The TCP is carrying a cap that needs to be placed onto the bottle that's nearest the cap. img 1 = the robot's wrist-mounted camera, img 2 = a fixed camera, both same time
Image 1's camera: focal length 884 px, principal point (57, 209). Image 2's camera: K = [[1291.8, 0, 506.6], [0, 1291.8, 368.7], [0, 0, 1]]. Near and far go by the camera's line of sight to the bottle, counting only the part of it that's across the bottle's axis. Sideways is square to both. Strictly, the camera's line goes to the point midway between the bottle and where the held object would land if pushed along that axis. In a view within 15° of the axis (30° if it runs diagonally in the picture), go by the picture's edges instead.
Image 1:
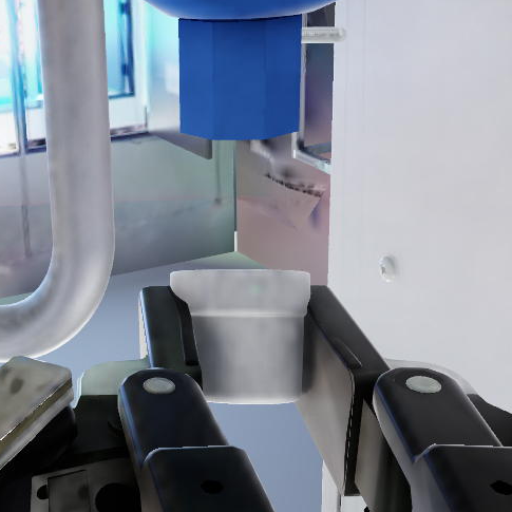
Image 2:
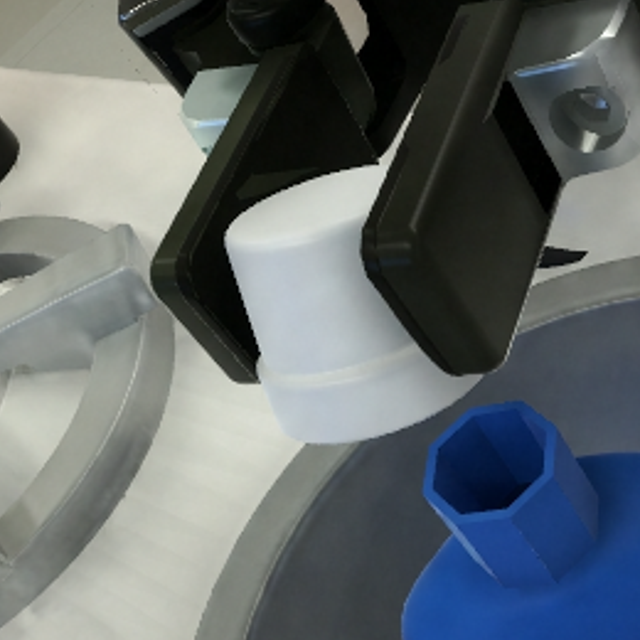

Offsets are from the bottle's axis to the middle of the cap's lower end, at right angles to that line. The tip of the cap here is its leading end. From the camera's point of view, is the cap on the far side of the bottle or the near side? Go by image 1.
The far side

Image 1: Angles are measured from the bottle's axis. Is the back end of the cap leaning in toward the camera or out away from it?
toward

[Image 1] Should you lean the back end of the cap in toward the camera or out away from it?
away
